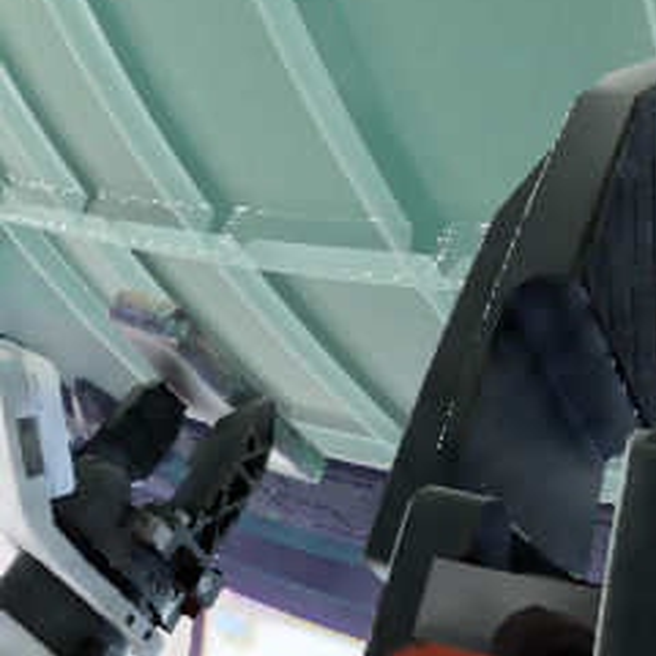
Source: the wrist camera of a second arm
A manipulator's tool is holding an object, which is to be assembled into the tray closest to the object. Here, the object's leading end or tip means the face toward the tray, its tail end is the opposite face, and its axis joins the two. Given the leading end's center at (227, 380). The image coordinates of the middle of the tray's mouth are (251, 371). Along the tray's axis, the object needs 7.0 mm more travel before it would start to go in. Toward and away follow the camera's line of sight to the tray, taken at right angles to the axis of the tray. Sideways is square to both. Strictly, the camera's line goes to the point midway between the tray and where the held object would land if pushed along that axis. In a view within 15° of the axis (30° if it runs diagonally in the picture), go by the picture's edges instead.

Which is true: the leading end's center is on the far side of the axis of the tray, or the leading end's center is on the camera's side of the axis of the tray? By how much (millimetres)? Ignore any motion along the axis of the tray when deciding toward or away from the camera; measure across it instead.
Hard to tell from this view: probably between 4.0 mm to the camera's side and 13.0 mm to the far side. I'd look again from closer, or from another side.
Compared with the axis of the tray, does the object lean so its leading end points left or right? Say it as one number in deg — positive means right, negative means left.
1.4
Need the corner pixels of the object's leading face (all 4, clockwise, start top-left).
(118, 283), (184, 302), (330, 458), (262, 437)
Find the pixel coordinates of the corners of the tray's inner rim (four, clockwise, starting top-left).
(88, 239), (213, 263), (410, 469), (280, 439)
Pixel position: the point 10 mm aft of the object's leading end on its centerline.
(218, 400)
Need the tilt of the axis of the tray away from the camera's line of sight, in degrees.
72.7
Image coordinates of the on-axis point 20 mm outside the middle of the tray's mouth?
(234, 412)
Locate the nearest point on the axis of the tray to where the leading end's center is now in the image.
(245, 385)
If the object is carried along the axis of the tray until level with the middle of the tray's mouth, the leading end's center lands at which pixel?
(233, 367)
